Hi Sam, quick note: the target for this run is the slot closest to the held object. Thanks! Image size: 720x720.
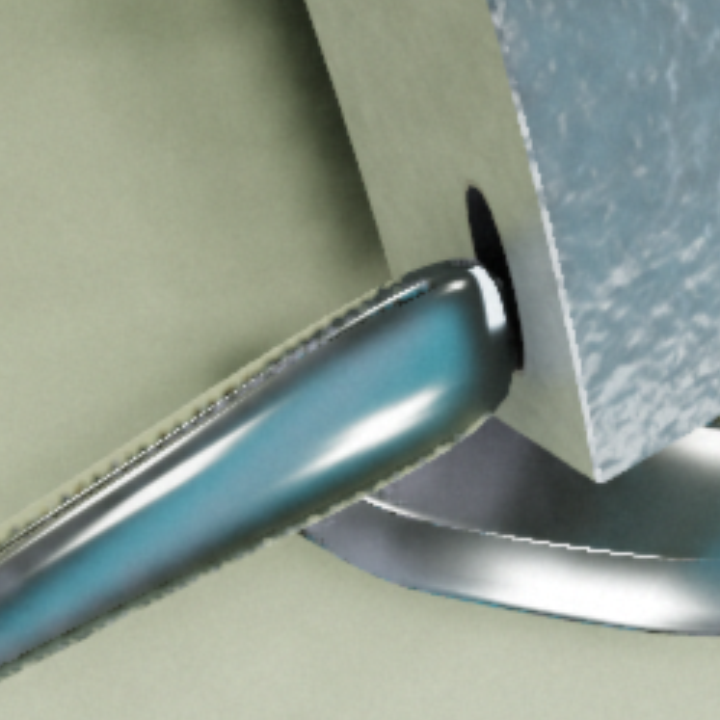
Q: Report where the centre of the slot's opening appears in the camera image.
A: (496, 280)
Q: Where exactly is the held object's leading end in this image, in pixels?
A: (506, 319)
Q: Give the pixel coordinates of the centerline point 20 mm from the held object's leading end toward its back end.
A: (342, 412)
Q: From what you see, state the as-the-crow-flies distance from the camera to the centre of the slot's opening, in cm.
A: 13.9 cm
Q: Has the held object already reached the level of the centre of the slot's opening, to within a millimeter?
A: yes
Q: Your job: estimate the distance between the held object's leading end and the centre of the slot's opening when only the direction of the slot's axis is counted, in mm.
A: 0.1
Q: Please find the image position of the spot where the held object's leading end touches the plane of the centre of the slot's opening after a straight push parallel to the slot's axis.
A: (507, 319)
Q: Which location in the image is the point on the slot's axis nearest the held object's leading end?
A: (495, 281)
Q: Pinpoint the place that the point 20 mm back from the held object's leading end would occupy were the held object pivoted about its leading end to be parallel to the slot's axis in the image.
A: (332, 409)
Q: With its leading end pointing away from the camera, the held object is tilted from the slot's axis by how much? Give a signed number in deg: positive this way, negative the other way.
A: +5
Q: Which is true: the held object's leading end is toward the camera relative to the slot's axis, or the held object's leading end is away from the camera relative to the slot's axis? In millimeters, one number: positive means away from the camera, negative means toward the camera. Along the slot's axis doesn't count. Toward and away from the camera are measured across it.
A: +1.7
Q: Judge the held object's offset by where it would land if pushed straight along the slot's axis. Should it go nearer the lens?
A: Yes
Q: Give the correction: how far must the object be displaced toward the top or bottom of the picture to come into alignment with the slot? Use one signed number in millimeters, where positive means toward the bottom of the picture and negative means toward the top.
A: -3.7 mm
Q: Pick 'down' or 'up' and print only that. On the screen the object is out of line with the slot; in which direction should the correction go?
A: up
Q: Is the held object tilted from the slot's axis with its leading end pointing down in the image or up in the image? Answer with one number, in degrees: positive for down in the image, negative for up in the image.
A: -2
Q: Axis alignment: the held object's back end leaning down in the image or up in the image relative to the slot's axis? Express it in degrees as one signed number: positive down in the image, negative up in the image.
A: +2
